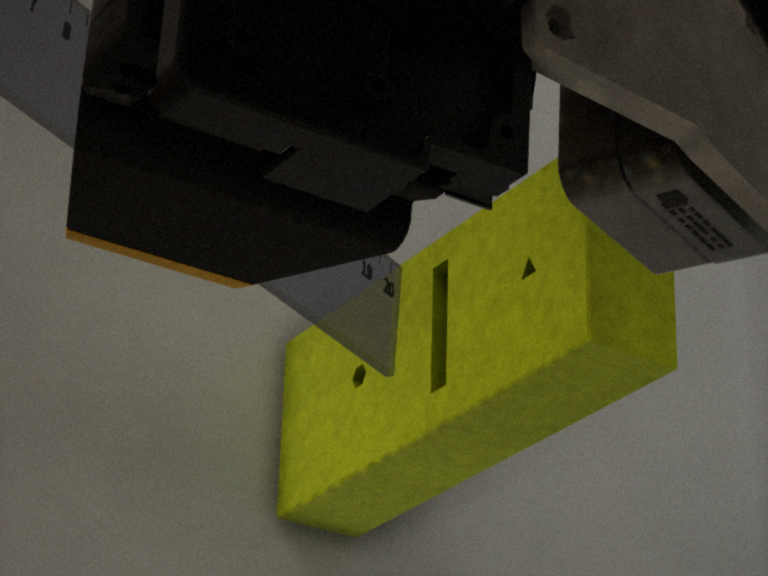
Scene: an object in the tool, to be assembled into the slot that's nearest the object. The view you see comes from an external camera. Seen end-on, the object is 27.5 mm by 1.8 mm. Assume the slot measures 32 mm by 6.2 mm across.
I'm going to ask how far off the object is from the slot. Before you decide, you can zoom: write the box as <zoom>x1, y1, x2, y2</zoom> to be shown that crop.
<zoom>270, 230, 520, 480</zoom>
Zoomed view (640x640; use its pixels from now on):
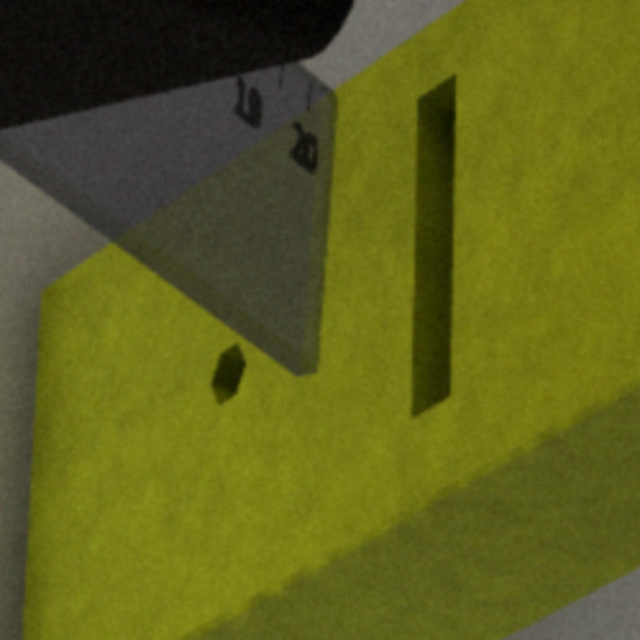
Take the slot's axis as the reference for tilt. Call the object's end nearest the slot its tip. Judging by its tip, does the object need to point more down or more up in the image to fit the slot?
up
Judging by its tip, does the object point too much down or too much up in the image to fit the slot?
down
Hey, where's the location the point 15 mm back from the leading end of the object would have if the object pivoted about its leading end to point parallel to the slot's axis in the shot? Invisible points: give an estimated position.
x=176, y=191
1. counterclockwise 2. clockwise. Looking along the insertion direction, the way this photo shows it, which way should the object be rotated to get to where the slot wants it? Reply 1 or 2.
1
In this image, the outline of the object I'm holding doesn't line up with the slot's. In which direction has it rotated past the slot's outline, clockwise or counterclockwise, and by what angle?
Clockwise, 3°.
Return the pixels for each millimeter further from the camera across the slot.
5.6
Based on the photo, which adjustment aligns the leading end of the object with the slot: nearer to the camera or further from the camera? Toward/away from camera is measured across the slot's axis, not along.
nearer
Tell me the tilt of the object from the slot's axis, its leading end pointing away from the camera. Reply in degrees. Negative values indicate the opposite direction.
25
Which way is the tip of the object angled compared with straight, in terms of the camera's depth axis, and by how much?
Away from the camera, 25°
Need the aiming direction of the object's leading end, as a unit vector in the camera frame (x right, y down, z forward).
[0.49, 0.39, 0.78]
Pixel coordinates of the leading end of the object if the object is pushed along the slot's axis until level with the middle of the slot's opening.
x=405, y=262
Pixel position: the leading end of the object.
x=319, y=235
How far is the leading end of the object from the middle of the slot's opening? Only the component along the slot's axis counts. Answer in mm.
9.2 mm
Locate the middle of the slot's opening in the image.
x=433, y=244
